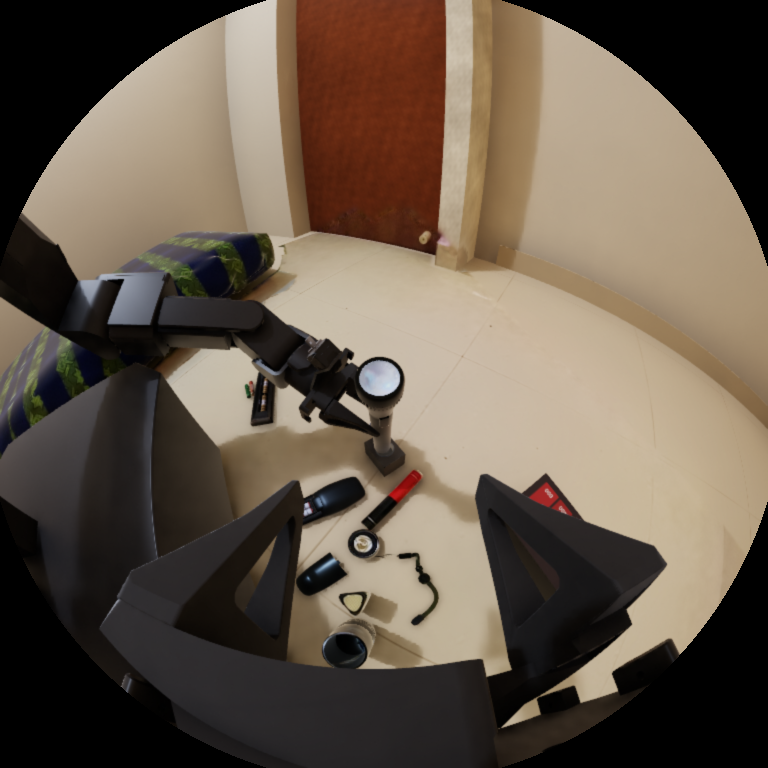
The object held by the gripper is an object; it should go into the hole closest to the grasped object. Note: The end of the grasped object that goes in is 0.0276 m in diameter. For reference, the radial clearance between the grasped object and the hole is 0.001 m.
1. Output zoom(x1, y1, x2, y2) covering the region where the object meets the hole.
zoom(350, 370, 450, 470)
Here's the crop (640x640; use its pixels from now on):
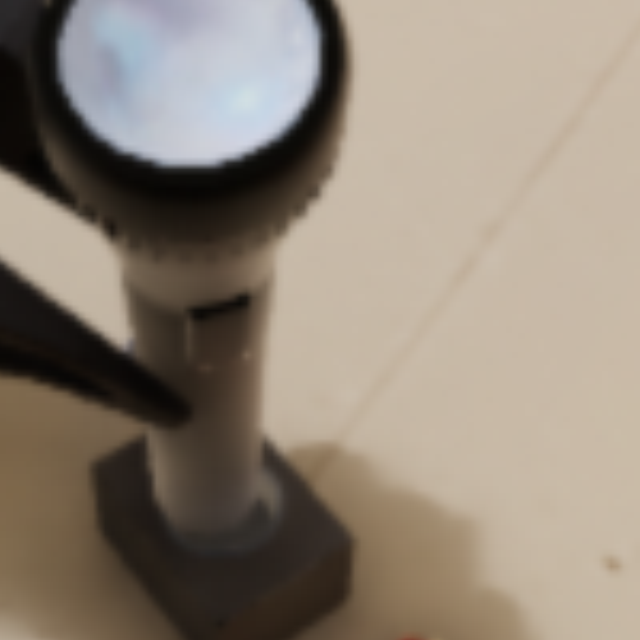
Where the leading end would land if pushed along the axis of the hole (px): (206, 492)
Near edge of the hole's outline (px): (222, 551)
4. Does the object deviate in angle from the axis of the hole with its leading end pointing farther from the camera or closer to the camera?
Farther
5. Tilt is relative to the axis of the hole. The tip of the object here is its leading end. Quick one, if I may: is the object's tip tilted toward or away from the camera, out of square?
Away
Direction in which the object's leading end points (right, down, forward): [0.00, 0.46, 0.89]
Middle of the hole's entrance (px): (221, 503)
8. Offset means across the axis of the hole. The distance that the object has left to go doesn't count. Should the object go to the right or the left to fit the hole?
It should go to the right.
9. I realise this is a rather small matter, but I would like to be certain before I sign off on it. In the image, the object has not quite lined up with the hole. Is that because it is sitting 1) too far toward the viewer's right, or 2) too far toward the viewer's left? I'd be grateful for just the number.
2
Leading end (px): (206, 485)
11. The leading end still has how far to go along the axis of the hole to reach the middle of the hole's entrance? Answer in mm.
Can't tell exactly at this size: probably 0 to 45 mm. A closer look would settle it.
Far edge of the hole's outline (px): (221, 456)
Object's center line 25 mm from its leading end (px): (205, 461)
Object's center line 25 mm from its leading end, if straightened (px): (205, 437)
